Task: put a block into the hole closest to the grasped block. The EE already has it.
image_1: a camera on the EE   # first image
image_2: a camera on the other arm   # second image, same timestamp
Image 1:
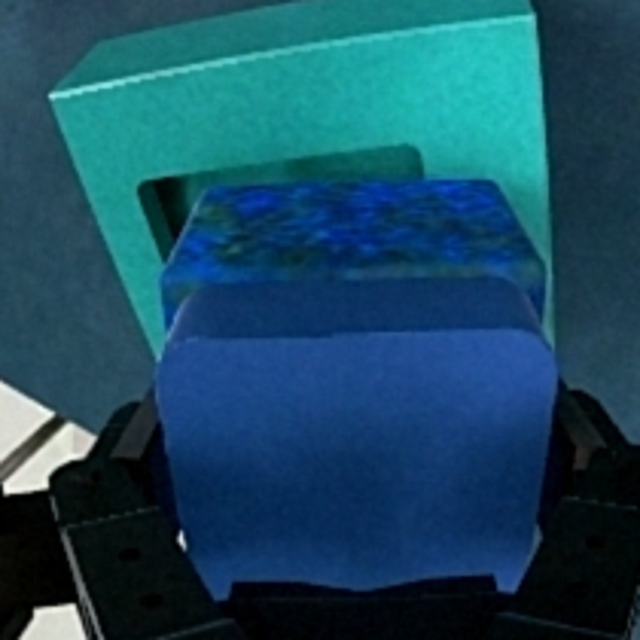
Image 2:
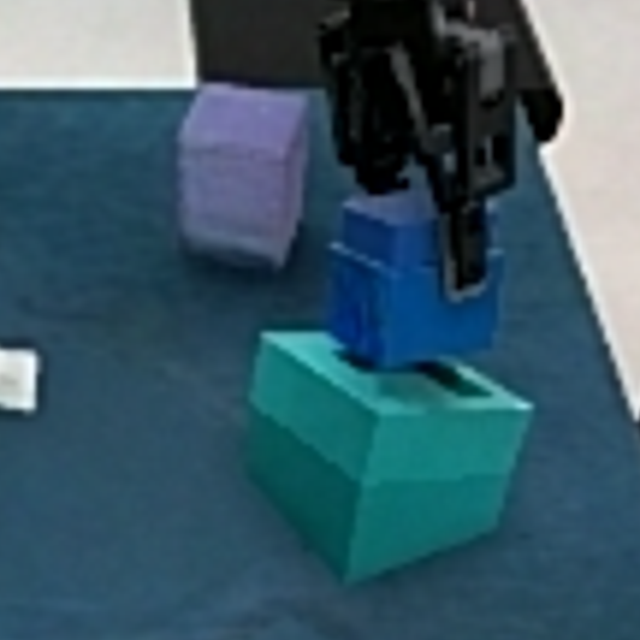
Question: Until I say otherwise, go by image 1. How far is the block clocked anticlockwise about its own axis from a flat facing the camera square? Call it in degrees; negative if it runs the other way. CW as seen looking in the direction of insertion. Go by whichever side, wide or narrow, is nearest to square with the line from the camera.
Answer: -1
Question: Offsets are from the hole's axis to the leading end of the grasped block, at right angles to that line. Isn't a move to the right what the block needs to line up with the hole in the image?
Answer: No
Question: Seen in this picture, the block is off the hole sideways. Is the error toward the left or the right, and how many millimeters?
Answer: Toward the right, 13.2 mm
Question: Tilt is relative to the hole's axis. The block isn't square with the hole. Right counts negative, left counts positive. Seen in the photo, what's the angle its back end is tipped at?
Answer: -3°
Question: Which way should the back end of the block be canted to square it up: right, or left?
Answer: It should be canted left.
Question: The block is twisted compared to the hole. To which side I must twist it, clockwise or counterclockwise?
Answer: Counterclockwise
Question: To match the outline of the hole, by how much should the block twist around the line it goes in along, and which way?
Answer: Anticlockwise, 9°.
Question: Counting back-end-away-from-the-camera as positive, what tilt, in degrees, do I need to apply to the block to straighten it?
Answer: 12 degrees
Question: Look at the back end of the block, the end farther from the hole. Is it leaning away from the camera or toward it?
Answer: Toward it
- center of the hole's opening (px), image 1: (301, 281)
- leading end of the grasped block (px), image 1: (353, 317)
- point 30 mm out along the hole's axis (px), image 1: (283, 368)
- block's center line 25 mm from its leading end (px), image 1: (355, 377)
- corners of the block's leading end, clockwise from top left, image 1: (198, 186), (502, 178), (485, 427), (226, 433)
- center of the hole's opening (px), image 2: (413, 374)
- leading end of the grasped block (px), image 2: (409, 341)
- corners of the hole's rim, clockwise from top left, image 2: (328, 351), (422, 351), (499, 397), (403, 400)
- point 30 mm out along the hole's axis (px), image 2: (430, 311)
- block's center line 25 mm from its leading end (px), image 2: (412, 287)
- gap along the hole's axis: 11.3 mm
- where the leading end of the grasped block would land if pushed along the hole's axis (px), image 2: (403, 365)
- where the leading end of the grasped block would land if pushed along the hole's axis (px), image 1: (356, 286)
